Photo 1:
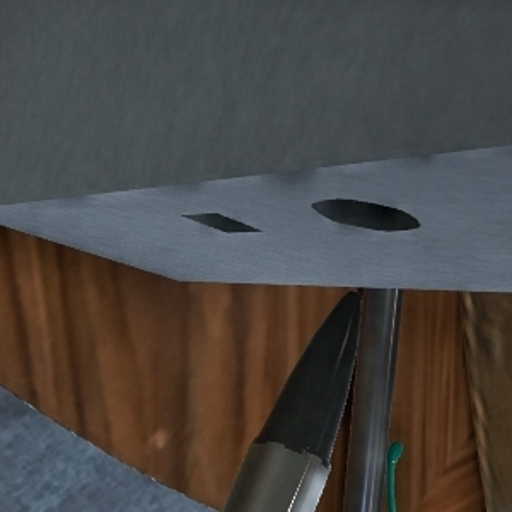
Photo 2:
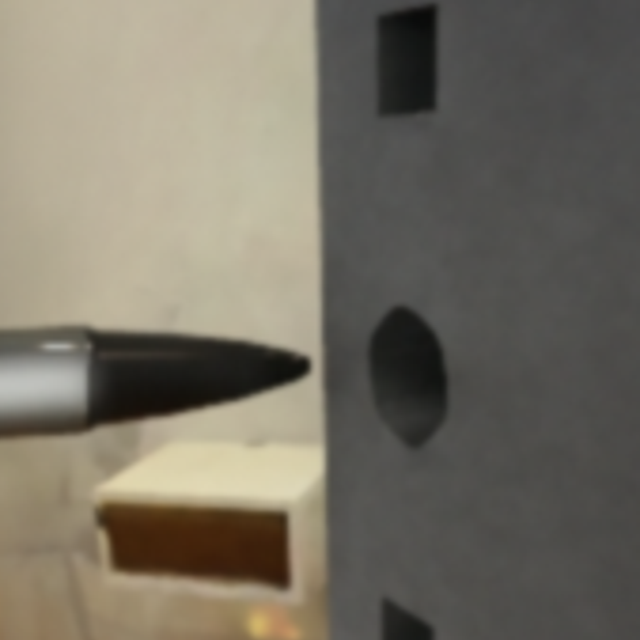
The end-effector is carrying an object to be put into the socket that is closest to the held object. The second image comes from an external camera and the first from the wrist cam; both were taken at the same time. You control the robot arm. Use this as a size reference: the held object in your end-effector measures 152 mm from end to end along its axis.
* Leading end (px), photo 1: x=354, y=293
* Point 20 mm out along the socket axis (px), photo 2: x=193, y=412
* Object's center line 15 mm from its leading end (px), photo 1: x=304, y=422
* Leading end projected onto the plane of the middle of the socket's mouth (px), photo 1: x=372, y=211
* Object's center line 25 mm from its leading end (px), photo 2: x=14, y=380
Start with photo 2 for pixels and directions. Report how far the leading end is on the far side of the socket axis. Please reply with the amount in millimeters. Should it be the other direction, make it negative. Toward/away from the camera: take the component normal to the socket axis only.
0.5
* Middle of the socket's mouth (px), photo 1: x=365, y=215
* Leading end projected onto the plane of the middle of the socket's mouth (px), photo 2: x=398, y=351
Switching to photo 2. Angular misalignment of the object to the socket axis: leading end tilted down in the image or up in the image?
Down
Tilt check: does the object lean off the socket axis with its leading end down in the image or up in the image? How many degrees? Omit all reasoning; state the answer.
Down, 6 degrees
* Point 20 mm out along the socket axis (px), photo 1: x=325, y=397
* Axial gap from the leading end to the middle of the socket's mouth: 8.7 mm
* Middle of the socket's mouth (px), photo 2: x=406, y=377
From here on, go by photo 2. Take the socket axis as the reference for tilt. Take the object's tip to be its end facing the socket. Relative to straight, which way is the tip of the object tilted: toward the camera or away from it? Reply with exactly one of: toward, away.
toward
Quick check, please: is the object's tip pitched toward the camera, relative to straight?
Yes
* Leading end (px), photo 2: x=308, y=366
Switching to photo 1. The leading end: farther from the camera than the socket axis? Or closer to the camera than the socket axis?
Closer
